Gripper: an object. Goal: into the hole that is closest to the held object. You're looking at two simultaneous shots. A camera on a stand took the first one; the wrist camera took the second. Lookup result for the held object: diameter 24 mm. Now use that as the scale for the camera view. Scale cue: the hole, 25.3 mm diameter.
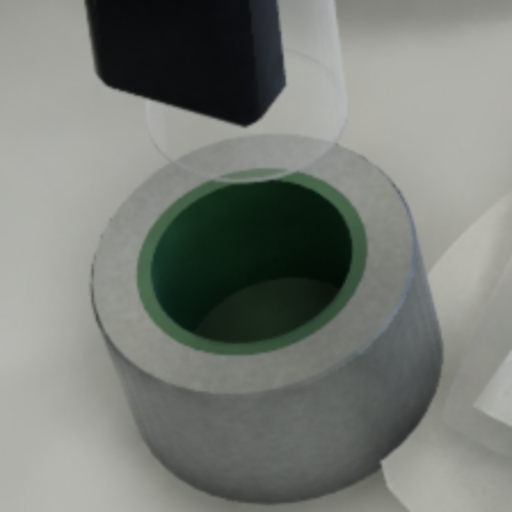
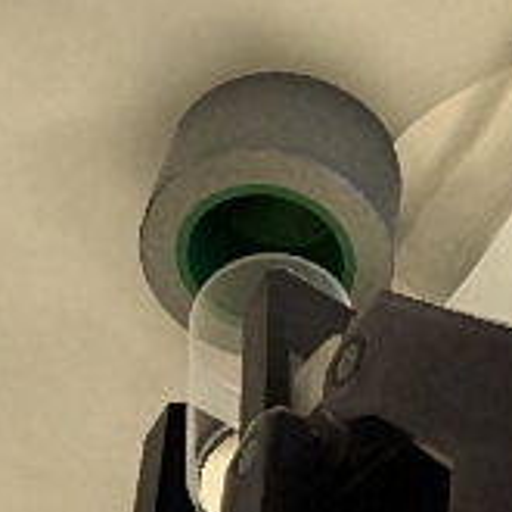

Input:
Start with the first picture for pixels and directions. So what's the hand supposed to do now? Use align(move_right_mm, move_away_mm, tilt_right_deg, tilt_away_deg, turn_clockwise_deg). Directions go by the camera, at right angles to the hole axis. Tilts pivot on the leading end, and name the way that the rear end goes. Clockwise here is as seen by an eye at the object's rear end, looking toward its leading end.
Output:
align(-4.7, -4.3, -8, -7, 0)
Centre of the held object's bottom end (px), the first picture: x=247, y=114
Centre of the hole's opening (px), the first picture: x=251, y=260
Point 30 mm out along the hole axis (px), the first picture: x=203, y=108
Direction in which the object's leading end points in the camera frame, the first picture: [0.12, 0.70, 0.70]
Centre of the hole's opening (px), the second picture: x=264, y=260
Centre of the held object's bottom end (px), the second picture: x=272, y=327
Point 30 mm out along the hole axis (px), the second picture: x=235, y=391
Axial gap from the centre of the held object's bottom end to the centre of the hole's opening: 21.6 mm
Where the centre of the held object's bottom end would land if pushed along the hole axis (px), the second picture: x=290, y=237
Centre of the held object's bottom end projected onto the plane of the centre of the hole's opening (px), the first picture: x=279, y=223

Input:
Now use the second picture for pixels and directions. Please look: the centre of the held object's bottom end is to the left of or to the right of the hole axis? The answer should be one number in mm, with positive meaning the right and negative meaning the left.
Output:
+3.2
